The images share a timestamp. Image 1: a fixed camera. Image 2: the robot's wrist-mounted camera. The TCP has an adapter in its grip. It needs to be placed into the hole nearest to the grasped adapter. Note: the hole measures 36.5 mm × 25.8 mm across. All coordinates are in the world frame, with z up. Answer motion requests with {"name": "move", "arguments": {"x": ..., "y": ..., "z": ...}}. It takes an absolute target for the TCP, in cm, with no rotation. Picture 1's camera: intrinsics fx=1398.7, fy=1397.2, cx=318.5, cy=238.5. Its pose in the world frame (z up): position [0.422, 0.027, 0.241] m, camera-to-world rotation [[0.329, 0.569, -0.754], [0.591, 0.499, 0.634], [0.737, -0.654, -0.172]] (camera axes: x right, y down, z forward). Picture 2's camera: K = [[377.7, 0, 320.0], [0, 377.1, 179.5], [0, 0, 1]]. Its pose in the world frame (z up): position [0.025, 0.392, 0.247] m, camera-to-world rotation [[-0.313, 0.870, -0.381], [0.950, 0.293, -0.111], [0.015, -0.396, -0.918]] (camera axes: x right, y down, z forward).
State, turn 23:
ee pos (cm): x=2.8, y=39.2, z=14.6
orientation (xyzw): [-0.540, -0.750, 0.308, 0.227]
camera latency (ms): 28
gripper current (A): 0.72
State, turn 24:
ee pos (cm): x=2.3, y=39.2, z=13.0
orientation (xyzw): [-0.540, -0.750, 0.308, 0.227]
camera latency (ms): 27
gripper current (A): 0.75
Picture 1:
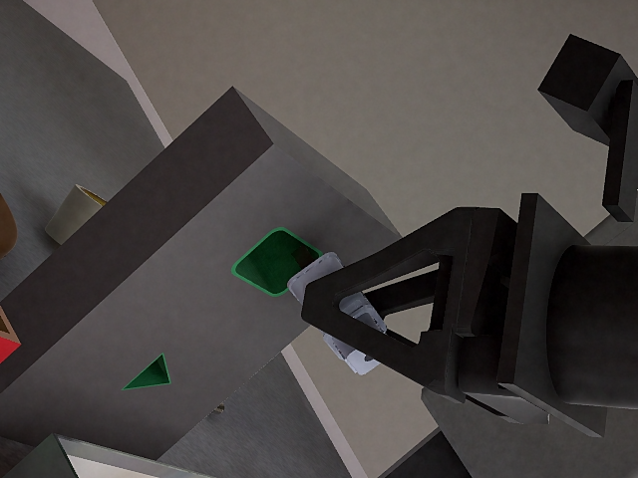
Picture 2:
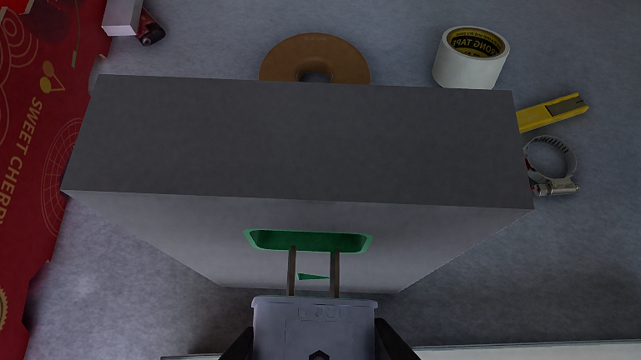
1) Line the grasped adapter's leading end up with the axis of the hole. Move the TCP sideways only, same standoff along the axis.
{"name": "move", "arguments": {"x": 2.4, "y": 39.0, "z": 12.0}}
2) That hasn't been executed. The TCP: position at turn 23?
x=2.8, y=39.2, z=14.6
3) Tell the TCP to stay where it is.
{"name": "move", "arguments": {"x": 2.3, "y": 39.2, "z": 13.0}}
